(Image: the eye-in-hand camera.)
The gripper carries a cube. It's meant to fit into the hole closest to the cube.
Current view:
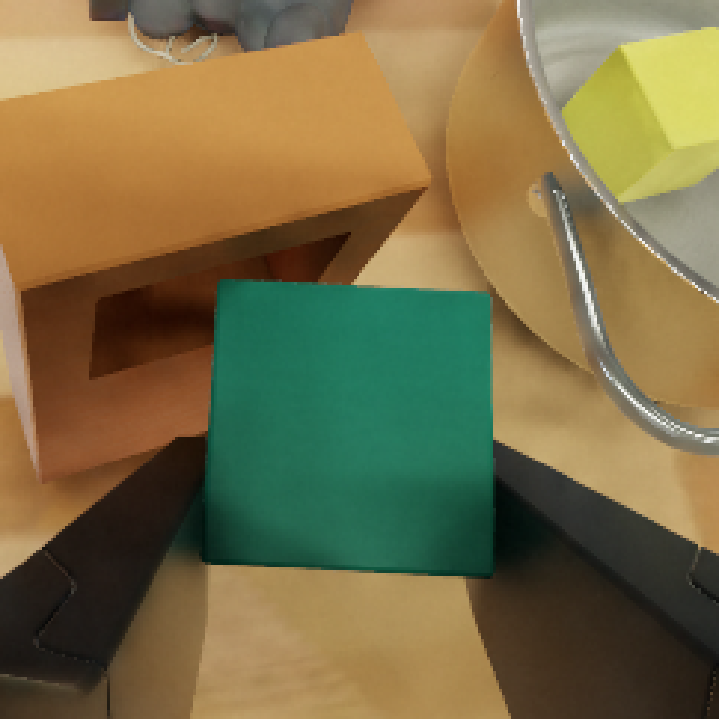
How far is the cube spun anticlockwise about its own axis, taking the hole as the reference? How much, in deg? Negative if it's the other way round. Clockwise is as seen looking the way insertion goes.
12
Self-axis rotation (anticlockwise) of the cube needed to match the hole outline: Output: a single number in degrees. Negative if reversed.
-12
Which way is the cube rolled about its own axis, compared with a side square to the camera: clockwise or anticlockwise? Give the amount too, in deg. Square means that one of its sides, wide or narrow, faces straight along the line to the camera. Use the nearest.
5° clockwise
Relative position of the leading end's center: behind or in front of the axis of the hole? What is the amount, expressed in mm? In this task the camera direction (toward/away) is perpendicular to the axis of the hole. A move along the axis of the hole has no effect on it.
2.2 mm in front
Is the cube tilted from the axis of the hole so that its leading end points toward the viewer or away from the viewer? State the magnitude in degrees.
1° toward
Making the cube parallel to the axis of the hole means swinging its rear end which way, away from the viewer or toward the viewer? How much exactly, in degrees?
1° toward
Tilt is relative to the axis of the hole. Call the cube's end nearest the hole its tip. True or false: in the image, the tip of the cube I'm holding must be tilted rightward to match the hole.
False
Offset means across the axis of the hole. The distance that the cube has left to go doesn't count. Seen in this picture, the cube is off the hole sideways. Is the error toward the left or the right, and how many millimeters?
Toward the right, 15.1 mm
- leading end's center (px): (340, 314)
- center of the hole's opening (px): (209, 311)
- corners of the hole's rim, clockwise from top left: (96, 298), (352, 230), (290, 321), (88, 380)
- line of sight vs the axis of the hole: 73°
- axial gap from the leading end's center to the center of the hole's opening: 7.1 mm
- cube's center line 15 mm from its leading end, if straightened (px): (388, 429)
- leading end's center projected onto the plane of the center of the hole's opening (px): (319, 263)
